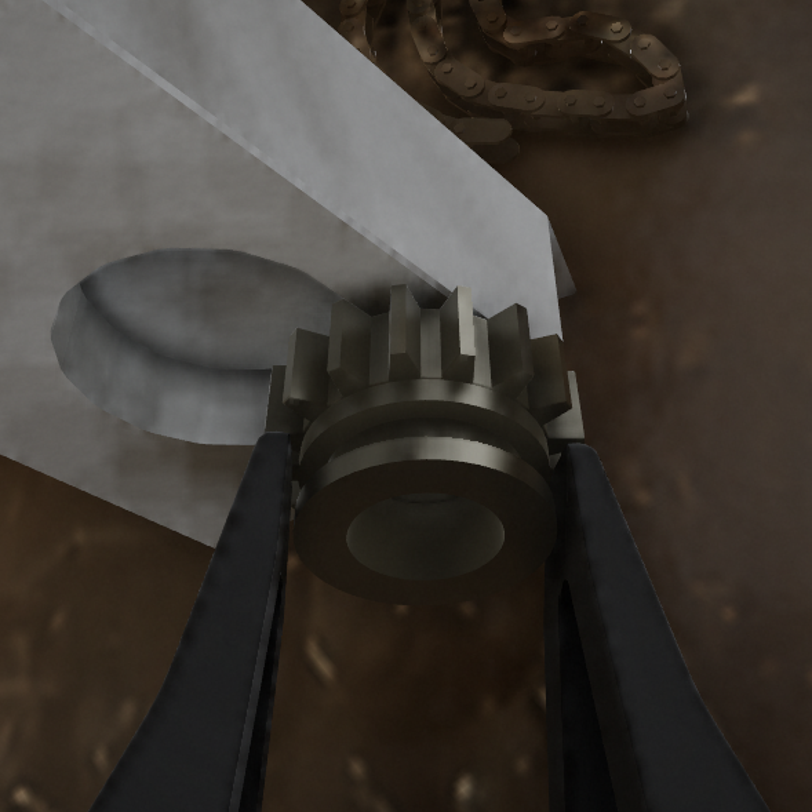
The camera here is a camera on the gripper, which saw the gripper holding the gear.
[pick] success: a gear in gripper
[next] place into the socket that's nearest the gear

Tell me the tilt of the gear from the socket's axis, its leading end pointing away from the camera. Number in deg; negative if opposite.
+3.9
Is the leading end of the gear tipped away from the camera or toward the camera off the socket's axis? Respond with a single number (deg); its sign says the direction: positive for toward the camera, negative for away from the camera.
-3.9
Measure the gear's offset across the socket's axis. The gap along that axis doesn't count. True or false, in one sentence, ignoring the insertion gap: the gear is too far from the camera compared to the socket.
True, it is too far from the camera.
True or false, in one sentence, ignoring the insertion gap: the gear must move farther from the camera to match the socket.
False, it must not move farther from the camera.
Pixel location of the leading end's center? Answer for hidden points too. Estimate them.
[423, 391]
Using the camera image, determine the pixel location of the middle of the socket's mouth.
[216, 357]
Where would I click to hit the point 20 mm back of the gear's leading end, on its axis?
[425, 523]
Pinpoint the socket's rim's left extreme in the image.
[52, 347]
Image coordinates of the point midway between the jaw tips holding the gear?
[425, 454]
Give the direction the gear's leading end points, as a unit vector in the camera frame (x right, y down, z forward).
[-0.04, -0.70, 0.71]
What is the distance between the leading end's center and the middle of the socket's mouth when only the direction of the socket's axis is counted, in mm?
2.1 mm
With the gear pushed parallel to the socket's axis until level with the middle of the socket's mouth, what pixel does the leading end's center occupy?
[423, 378]
